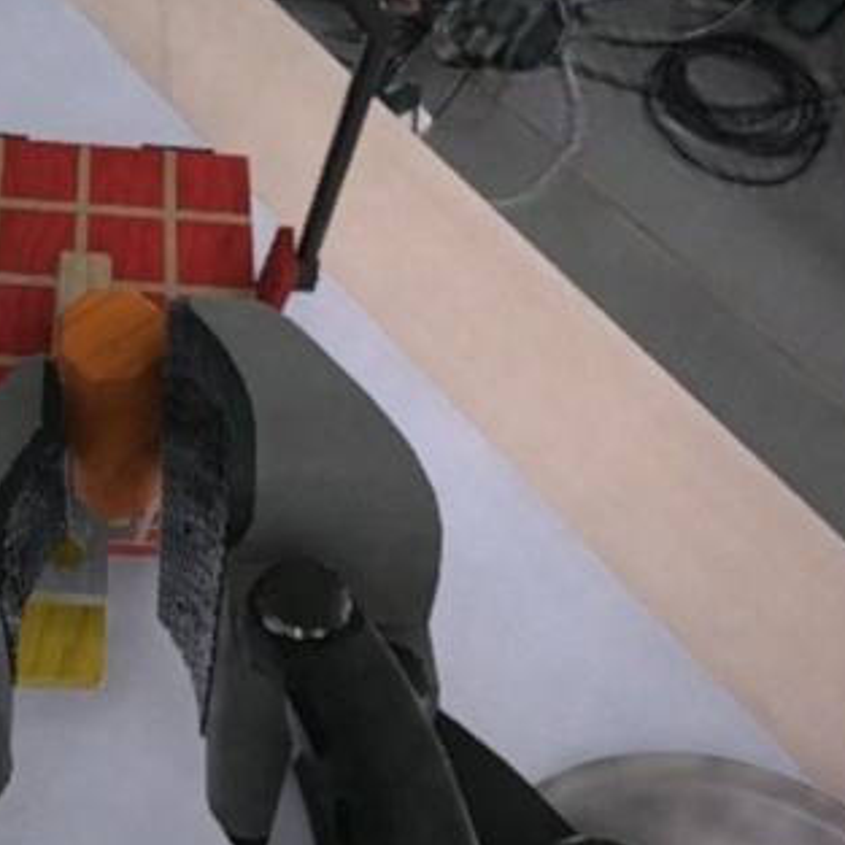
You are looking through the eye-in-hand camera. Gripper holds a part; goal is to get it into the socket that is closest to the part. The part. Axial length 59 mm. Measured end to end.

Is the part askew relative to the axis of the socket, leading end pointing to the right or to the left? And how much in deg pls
right, 6°
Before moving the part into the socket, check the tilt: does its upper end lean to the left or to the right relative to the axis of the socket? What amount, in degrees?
left, 6°
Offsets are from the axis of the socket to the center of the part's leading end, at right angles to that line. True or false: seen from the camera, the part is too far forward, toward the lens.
False
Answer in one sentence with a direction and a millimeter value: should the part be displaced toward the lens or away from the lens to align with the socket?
It should be displaced 1.9 mm toward the lens.
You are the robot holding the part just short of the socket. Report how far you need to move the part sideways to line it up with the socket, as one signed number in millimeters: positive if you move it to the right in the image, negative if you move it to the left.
-8.2 mm
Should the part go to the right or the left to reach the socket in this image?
The left
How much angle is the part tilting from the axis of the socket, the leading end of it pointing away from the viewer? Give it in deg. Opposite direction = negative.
-1
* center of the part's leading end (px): [118, 517]
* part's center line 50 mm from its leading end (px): [113, 369]
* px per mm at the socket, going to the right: 5.4
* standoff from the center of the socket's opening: 16.6 mm
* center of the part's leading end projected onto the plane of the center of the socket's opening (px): [110, 546]
